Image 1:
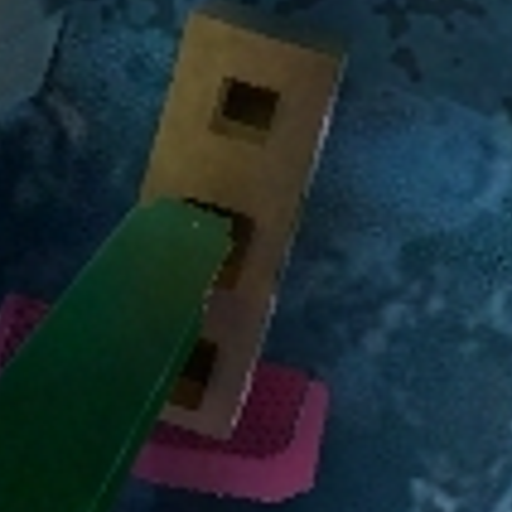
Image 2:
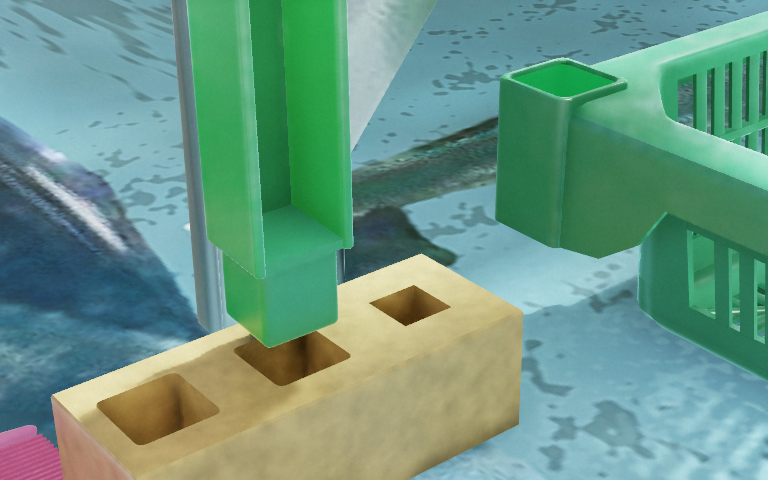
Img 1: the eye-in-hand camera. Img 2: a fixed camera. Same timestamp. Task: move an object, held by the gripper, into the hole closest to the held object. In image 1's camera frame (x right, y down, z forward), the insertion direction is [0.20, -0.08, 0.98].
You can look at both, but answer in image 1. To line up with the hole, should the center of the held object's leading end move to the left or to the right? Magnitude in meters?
Right, 0.004 m
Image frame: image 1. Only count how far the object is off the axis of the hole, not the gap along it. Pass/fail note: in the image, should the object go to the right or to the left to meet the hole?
To the right
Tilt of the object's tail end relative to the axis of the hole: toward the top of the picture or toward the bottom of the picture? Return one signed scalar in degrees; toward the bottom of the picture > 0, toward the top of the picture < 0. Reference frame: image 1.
1.1
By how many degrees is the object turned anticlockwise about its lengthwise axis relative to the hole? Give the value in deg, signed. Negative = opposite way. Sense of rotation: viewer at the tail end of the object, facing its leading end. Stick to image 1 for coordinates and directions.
-2.8
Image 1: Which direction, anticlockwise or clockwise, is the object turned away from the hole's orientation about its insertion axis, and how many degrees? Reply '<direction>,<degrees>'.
clockwise,2.8
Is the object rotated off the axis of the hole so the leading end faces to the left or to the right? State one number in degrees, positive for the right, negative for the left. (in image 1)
-0.8
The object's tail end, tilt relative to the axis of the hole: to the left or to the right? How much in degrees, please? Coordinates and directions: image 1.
Right, 0.8°
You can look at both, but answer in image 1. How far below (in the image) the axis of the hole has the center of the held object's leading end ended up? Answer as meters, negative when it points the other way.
-0.002
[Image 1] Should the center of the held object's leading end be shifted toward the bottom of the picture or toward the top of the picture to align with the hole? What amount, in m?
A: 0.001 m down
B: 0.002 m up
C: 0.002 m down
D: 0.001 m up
C
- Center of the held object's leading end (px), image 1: x=184, y=241
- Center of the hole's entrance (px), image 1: x=206, y=243
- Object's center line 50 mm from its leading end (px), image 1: x=131, y=326
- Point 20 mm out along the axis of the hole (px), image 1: x=188, y=271
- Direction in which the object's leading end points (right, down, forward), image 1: [0.18, -0.10, 0.98]
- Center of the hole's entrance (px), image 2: x=291, y=353
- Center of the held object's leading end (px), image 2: x=282, y=319
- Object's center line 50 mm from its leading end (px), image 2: x=268, y=81
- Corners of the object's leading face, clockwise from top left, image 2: x=224, y=314, x=296, y=289, x=341, y=324, x=267, y=352
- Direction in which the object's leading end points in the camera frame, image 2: [0.01, 0.88, 0.48]
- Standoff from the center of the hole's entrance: 0.005 m
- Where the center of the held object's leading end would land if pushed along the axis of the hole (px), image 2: x=283, y=343
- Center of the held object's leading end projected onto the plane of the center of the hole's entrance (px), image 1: x=189, y=234
